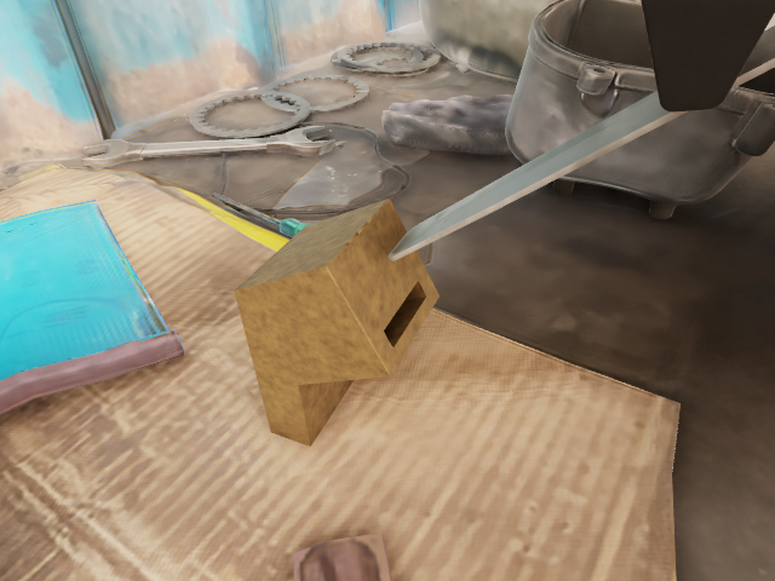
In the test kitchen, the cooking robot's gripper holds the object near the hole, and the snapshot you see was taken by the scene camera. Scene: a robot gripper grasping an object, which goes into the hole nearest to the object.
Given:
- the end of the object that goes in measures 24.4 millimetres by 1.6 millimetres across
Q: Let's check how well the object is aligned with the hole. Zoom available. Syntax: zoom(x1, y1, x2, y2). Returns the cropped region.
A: zoom(250, 70, 730, 550)
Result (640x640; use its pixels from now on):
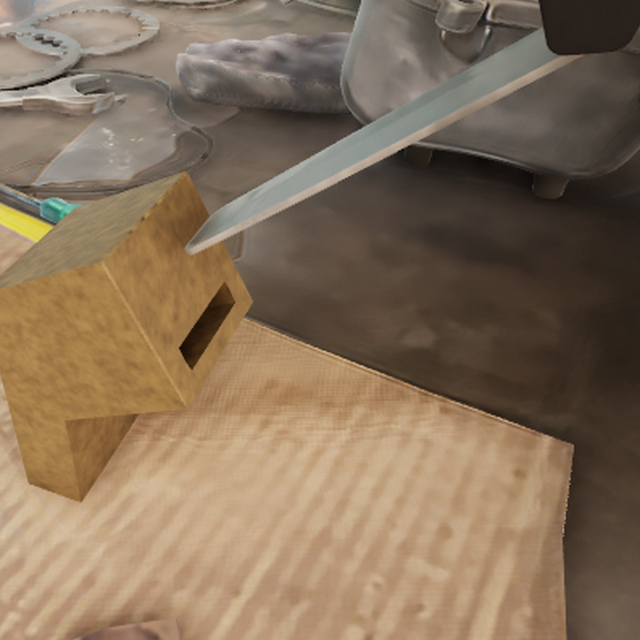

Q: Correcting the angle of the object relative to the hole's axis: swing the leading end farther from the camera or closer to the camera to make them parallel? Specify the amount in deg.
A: Closer, 5°

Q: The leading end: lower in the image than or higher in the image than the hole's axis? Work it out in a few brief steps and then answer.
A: Leading end at (198, 234), hole at (208, 323)
Gap along the axis ≈ 2.8 mm
Pushed straight in, it lands at (189, 237)
Its miss has a component of 88.6 px up in the image
Scale that way ≈ 3.92 px/mm
Offset = 88.6 / 3.92 = 22.6 mm
=> Higher

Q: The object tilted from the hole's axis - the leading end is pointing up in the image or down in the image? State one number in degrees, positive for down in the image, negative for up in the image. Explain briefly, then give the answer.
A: Leading end at (198, 234)
50 mm back along its center line: (367, 144)
If it were straight, that would be at (387, 184)
The difference has a component of 42.7 px up in the image
At about 4.77 px/mm, that's 42.7 / 4.77 = 9.0 mm
Its back end leans asin(9.0 / 50) = 10° that way, so its leading end points down in the image
=> 10
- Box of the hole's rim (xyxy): [178, 280, 236, 371]
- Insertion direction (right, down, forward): [-0.79, 0.17, 0.59]
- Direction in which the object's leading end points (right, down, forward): [-0.69, 0.33, 0.64]
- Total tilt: 11°
